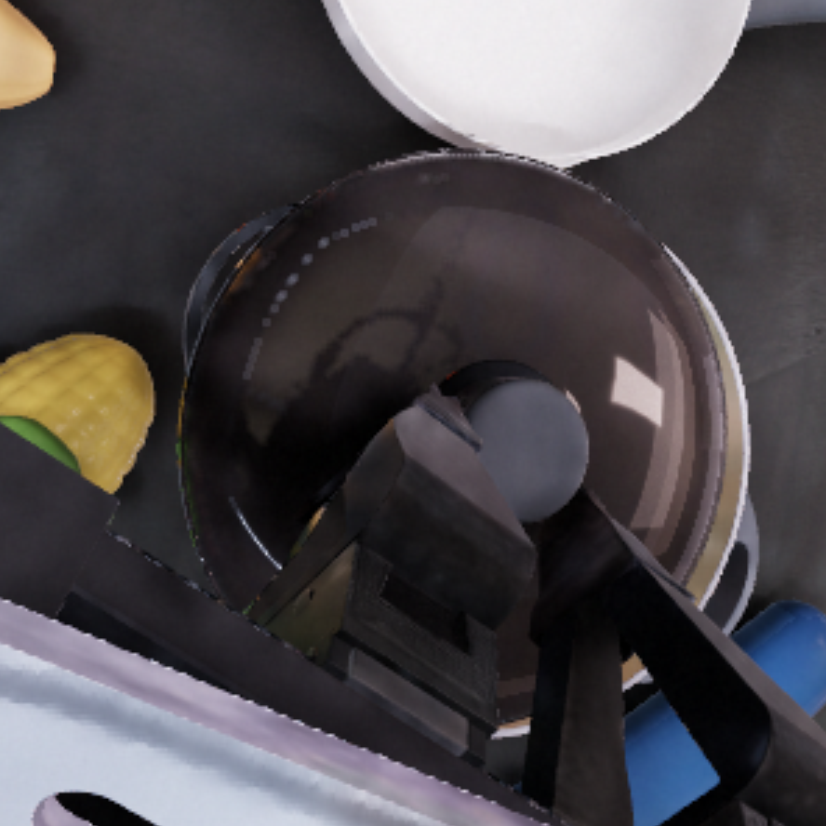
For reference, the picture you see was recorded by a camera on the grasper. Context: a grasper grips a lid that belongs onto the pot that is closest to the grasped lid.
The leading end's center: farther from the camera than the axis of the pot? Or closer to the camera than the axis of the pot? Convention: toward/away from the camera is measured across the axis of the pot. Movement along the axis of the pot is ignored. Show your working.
Leading end at x=469, y=435, pot at x=513, y=460
Gap along the axis ≈ 3.6 mm
Pushed straight on, it lands at x=463, y=433
Its miss has a component of 56.5 px closer to the camera
Scale that way ≈ 4.46 px/mm
Offset = 56.5 / 4.46 = 12.7 mm
So: closer
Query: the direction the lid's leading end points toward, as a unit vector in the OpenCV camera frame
[-0.35, 0.02, 0.94]
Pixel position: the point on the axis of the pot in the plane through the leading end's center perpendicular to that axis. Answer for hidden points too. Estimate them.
x=520, y=462
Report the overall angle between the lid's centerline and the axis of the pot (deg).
2°
